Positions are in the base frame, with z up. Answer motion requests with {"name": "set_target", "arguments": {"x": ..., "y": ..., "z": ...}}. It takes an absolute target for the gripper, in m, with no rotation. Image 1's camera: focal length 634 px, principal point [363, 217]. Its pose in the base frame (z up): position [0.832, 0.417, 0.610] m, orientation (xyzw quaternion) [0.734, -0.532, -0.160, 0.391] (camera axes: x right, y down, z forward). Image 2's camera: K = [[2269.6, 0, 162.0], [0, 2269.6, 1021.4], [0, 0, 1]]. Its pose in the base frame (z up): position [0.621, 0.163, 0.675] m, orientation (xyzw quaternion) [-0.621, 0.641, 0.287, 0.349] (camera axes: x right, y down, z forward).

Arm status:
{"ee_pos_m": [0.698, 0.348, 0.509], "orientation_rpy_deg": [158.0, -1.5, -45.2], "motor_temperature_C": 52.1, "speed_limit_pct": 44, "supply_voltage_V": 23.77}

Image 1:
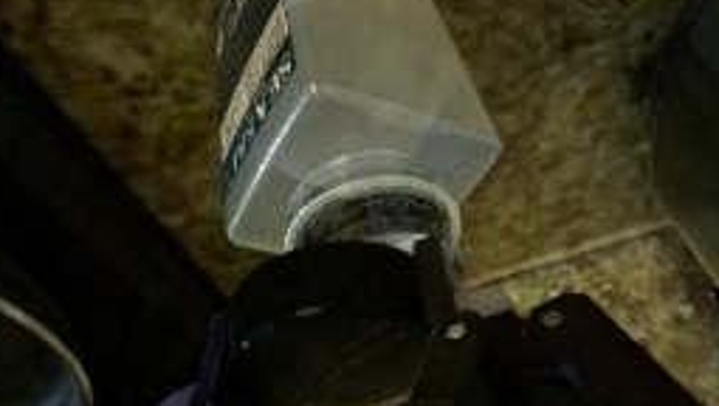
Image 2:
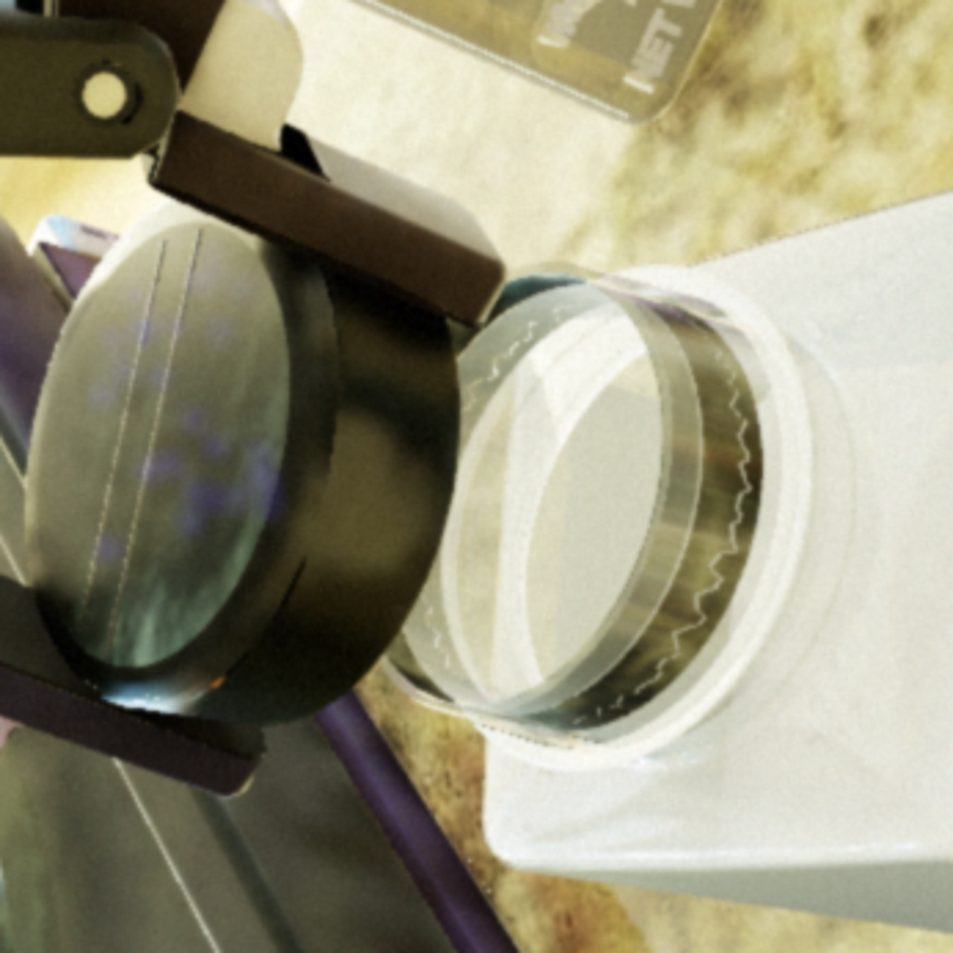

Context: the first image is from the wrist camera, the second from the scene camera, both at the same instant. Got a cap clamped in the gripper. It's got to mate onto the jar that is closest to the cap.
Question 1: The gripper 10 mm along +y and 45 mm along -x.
{"name": "set_target", "arguments": {"x": 0.653, "y": 0.358, "z": 0.509}}

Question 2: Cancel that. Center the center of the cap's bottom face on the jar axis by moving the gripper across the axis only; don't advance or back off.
{"name": "set_target", "arguments": {"x": 0.694, "y": 0.328, "z": 0.509}}

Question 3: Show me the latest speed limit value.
44%
